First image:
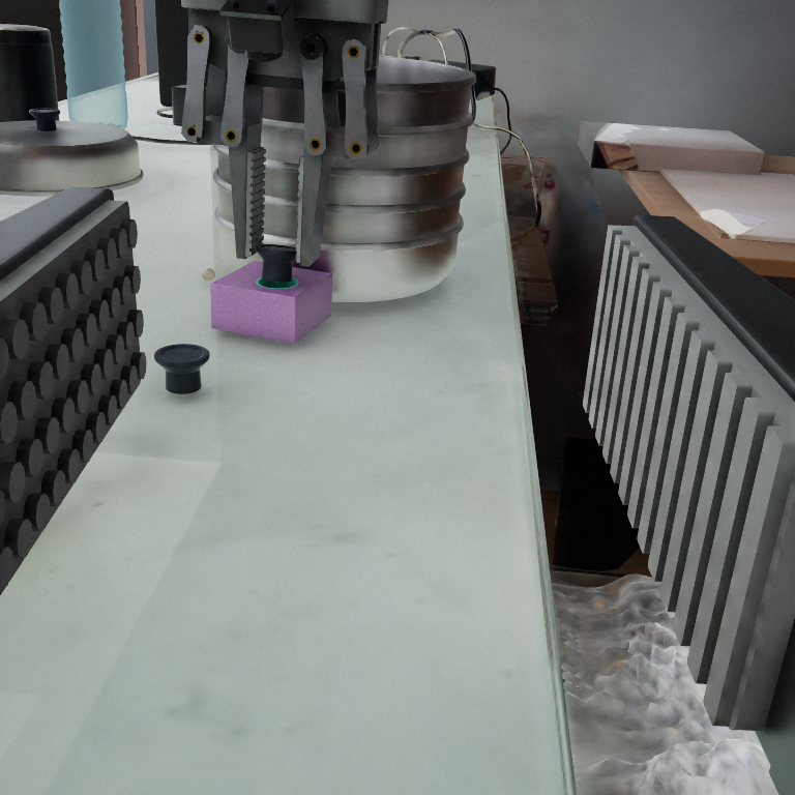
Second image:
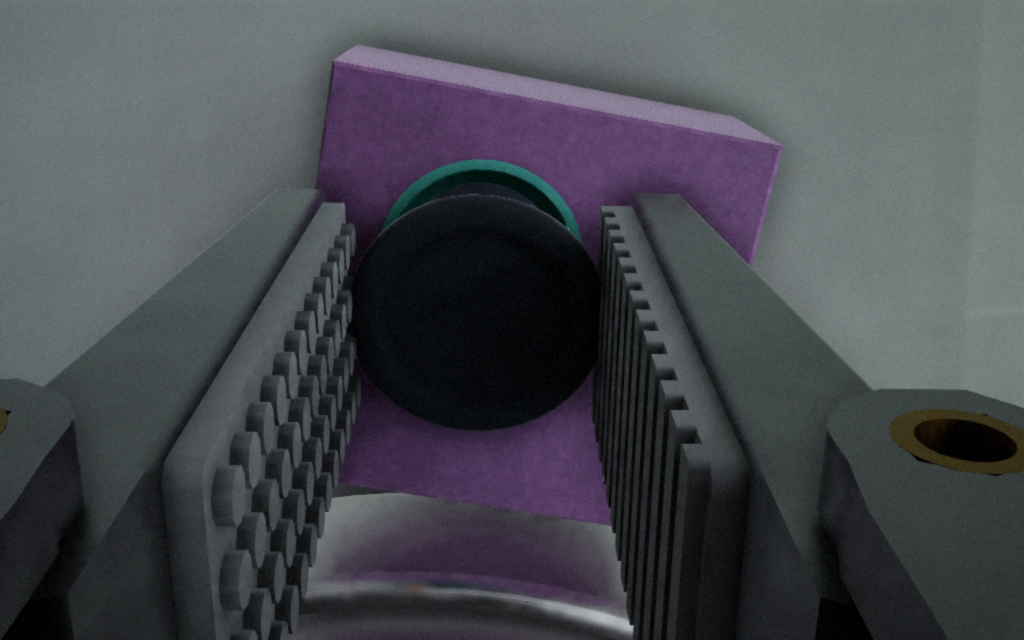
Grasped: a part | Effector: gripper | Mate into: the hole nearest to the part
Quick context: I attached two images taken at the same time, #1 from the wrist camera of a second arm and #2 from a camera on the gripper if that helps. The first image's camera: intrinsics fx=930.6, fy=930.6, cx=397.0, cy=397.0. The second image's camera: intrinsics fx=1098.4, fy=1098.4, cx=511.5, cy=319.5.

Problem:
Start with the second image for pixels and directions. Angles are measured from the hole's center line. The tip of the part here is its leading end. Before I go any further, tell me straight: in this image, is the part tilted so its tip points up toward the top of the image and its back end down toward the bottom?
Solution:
Yes
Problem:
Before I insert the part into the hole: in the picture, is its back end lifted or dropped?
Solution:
Dropped
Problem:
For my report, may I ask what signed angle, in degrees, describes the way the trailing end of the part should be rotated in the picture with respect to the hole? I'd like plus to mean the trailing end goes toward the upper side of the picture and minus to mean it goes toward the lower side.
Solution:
+9°
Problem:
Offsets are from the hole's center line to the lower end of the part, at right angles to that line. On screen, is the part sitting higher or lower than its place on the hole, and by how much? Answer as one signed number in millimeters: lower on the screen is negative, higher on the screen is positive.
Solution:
+1.6 mm
